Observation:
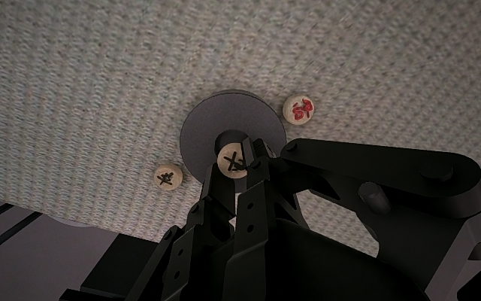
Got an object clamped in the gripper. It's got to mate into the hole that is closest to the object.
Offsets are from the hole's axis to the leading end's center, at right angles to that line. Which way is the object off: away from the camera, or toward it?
away
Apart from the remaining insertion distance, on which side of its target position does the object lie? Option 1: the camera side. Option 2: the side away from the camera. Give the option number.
2
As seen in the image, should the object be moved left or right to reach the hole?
Left
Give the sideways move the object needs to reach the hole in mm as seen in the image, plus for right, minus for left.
-1.8 mm
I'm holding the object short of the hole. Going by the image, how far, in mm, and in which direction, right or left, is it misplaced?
1.8 mm, right
